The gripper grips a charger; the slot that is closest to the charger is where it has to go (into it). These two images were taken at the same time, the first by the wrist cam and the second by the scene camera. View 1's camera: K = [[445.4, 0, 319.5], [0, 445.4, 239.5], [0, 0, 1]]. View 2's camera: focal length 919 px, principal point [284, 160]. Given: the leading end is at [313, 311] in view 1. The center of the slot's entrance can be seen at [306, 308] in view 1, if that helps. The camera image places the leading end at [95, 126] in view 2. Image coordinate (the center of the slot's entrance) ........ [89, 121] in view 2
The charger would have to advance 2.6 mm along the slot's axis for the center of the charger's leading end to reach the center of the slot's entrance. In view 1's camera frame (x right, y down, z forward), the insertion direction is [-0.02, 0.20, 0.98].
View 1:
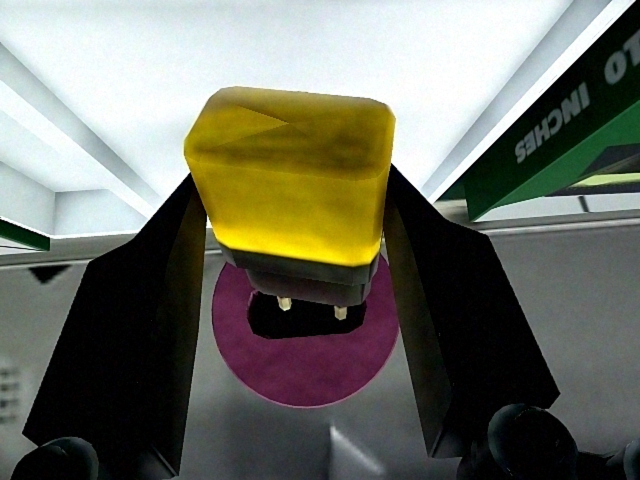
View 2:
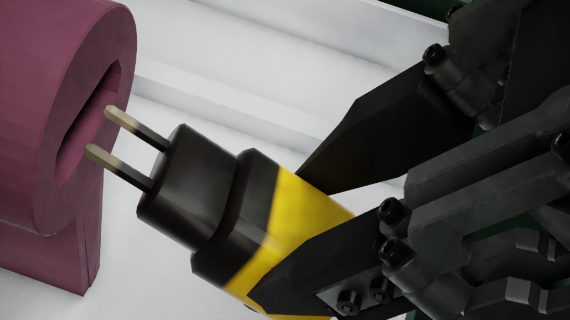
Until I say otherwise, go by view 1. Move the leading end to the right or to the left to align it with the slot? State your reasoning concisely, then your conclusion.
Leading end at [313, 311], slot at [306, 308]
Gap along the axis ≈ 2.6 mm
Pushed straight in, it lands at [313, 312]
Its miss has a component of 6.7 px to the right
Scale that way ≈ 3.06 px/mm
Offset = 6.7 / 3.06 = 2.2 mm
Answer: left

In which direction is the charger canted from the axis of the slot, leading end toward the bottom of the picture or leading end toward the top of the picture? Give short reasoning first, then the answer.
Leading end at [313, 311]
50 mm back along its center line: [300, 212]
If it were straight, that would be at [314, 301]
The difference has a component of 92.4 px toward the top of the picture
At about 4.47 px/mm, that's 92.4 / 4.47 = 20.7 mm
Its back end leans asin(20.7 / 50) = 24° that way, so its leading end points toward the bottom of the picture
Answer: down

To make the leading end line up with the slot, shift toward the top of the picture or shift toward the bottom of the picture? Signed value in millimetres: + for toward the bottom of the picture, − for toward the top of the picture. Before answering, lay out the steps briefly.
Leading end at [313, 311], slot at [306, 308]
Gap along the axis ≈ 2.6 mm
Pushed straight in, it lands at [313, 312]
Its miss has a component of 4.0 px toward the bottom of the picture
Scale that way ≈ 3.09 px/mm
Offset = 4.0 / 3.09 = 1.3 mm
Answer: -1.3

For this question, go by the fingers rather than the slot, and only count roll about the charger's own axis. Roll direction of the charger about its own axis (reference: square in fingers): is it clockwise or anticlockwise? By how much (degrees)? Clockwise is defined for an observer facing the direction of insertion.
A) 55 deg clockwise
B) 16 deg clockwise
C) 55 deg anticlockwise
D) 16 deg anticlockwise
B

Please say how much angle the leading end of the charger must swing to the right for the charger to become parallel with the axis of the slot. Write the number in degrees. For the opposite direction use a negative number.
-4
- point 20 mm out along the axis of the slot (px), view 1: [305, 304]
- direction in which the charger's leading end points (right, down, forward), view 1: [0.05, 0.59, 0.81]
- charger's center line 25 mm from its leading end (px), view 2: [178, 178]
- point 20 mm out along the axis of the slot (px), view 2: [162, 146]
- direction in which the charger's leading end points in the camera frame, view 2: [-0.81, -0.53, -0.26]
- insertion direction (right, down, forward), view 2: [-0.94, -0.32, 0.08]
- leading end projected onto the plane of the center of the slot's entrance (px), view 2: [85, 123]

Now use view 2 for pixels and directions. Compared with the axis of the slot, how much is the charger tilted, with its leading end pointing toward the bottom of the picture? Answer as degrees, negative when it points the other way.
-14

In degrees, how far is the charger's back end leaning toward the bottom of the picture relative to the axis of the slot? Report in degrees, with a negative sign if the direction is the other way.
14
